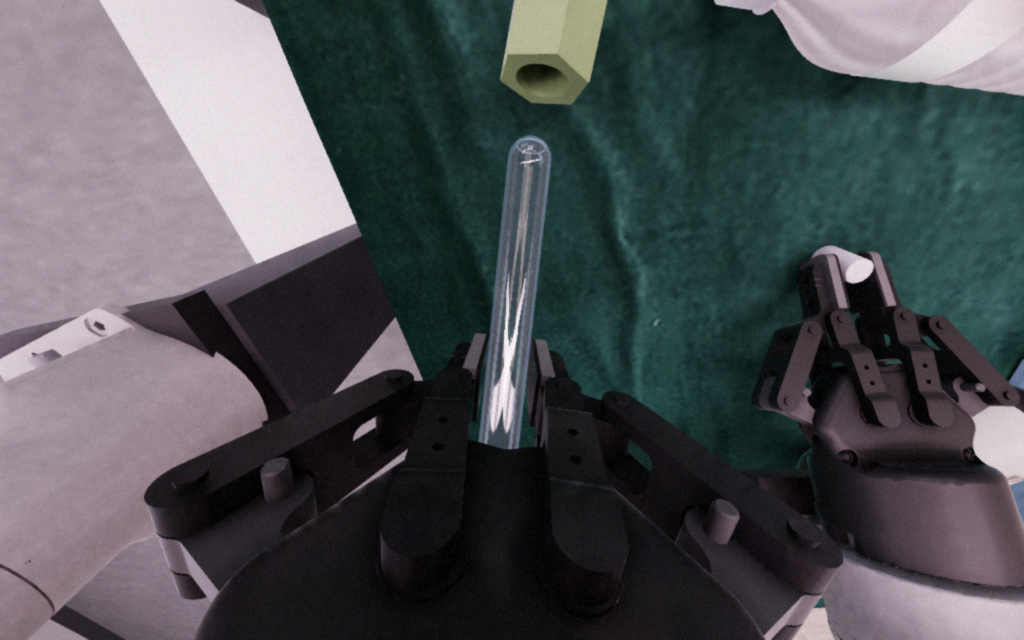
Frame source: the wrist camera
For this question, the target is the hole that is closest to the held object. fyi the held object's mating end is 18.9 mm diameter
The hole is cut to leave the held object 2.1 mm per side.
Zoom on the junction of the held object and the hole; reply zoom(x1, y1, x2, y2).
zoom(320, 10, 650, 340)
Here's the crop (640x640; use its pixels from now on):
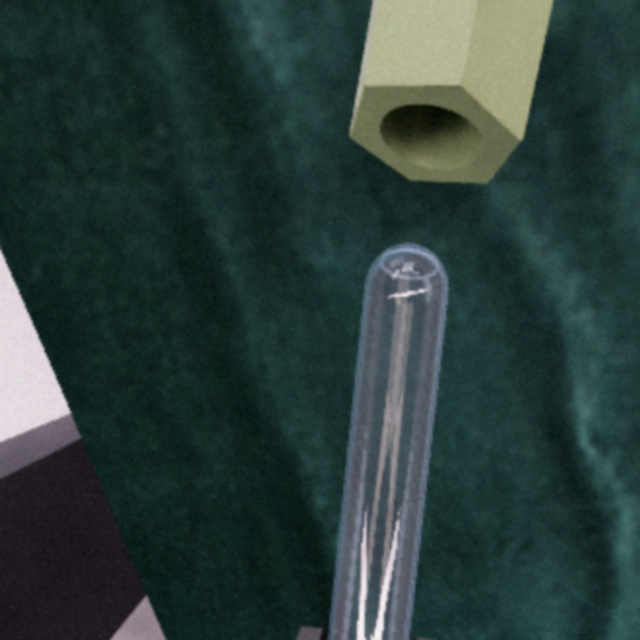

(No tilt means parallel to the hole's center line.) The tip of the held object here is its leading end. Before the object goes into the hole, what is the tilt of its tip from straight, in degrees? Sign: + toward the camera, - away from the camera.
-5.6°

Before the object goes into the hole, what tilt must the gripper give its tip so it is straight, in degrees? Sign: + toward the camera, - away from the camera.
+5.6°

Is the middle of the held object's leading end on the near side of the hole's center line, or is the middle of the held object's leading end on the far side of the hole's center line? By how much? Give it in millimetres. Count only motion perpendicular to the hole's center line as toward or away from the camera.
1.7 mm to the far side

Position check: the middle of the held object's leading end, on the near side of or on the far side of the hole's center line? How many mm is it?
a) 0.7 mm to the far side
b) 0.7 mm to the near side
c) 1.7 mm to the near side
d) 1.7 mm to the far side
d

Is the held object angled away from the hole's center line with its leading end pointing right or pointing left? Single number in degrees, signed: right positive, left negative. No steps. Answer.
-5.1

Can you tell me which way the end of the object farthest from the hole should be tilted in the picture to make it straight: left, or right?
Left

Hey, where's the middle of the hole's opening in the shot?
(431, 139)

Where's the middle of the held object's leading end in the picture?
(411, 248)

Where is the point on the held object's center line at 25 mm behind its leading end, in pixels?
(398, 361)

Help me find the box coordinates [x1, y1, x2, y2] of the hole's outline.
[380, 104, 484, 169]

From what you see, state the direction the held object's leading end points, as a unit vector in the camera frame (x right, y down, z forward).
[0.11, -0.99, -0.06]

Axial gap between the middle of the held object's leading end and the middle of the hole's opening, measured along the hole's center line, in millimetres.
21.8 mm

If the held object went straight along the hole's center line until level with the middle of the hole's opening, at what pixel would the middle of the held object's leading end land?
(431, 144)

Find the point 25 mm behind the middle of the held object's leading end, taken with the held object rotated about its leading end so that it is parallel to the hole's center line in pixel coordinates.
(388, 362)

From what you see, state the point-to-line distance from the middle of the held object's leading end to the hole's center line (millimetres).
1.7
